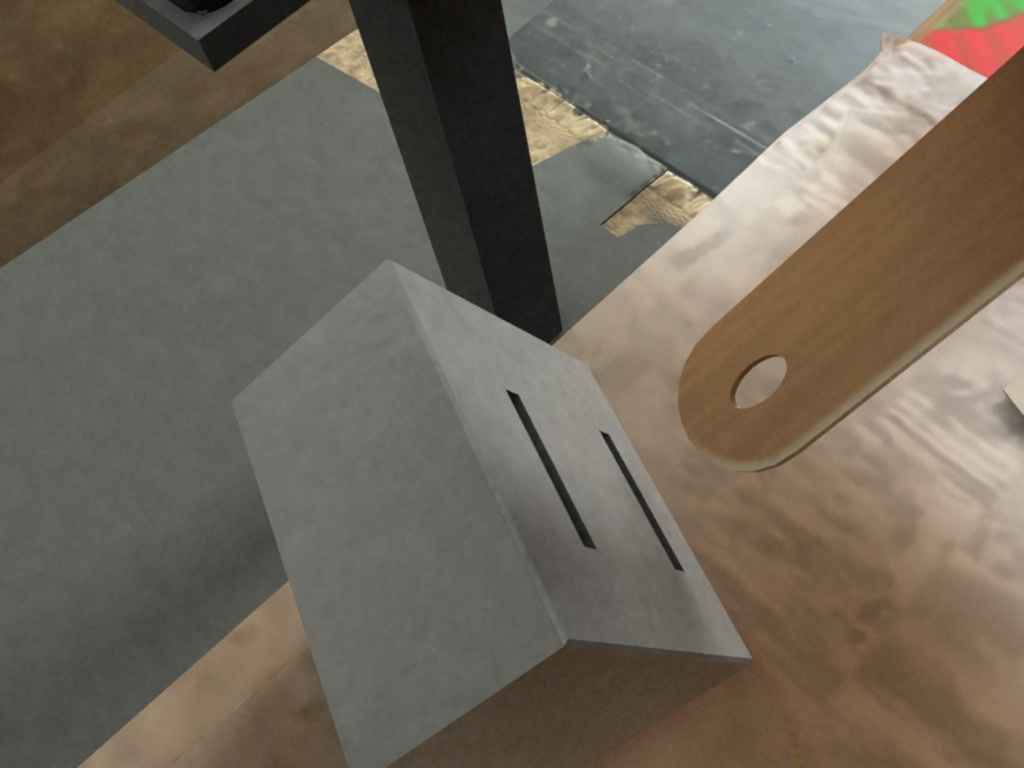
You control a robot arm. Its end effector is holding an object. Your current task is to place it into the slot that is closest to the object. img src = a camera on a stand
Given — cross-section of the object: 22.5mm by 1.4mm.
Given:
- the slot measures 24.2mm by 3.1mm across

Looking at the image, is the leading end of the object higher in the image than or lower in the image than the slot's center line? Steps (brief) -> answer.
Leading end at [691, 440], slot at [640, 498]
Gap along the axis ≈ 10.7 mm
Pushed straight in, it lands at [633, 482]
Its miss has a component of 16.6 px up in the image
Scale that way ≈ 6.99 px/mm
Offset = 16.6 / 6.99 = 2.4 mm
Answer: Higher

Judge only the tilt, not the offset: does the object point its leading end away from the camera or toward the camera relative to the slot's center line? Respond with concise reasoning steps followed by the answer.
If it were straight, the object would be seen about 77° from end-on
It's seen about 70° from end-on
Its rear end leans 77 - 70 = 7° toward the camera, so its leading end points away from the camera
Answer: Away

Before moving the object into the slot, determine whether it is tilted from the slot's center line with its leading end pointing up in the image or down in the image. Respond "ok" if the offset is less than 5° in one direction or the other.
ok

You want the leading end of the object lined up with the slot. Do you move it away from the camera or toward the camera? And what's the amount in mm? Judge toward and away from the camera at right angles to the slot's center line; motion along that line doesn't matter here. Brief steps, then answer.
Leading end at [691, 440], slot at [640, 498]
Gap along the axis ≈ 10.7 mm
Pushed straight in, it lands at [633, 482]
Its miss has a component of 3.8 px away from the camera
Scale that way ≈ 2.06 px/mm
Offset = 3.8 / 2.06 = 1.8 mm
Answer: Toward, 1.8 mm

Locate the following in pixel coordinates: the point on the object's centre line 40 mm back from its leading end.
[921, 246]

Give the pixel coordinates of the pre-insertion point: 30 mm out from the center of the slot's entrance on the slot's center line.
[813, 373]

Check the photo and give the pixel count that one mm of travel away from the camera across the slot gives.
2.1

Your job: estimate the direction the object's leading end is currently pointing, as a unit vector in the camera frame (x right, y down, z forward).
[-0.65, 0.63, 0.42]

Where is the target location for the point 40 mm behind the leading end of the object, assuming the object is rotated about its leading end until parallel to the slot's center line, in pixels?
[936, 262]
